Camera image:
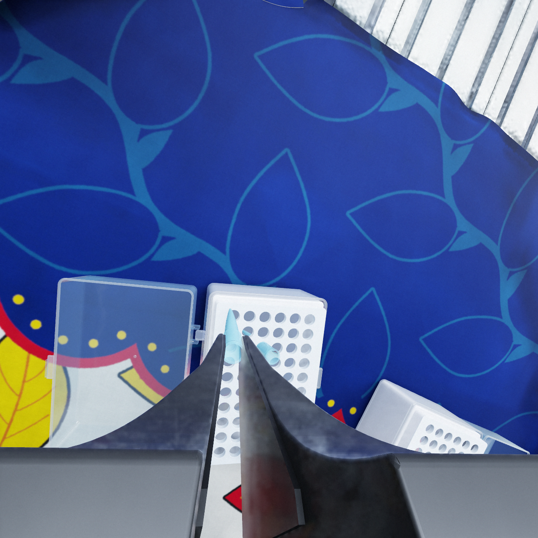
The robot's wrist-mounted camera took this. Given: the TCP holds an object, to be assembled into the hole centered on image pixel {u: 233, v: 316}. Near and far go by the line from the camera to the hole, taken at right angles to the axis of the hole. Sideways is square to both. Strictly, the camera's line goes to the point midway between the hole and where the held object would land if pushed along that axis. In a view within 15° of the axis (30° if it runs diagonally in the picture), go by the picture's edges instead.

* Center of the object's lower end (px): (230, 309)
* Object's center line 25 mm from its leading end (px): (231, 320)
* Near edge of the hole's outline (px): (230, 310)
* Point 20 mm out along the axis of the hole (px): (238, 324)
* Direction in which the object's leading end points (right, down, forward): [-0.14, -0.12, 0.98]
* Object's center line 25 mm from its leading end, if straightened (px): (235, 319)
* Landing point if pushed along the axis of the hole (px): (230, 308)
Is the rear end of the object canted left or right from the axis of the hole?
Left
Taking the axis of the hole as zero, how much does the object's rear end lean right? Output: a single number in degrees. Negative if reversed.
-6
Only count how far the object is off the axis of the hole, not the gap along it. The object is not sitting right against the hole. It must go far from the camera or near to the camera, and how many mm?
Far from the camera, by 5.5 mm.
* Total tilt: 6°
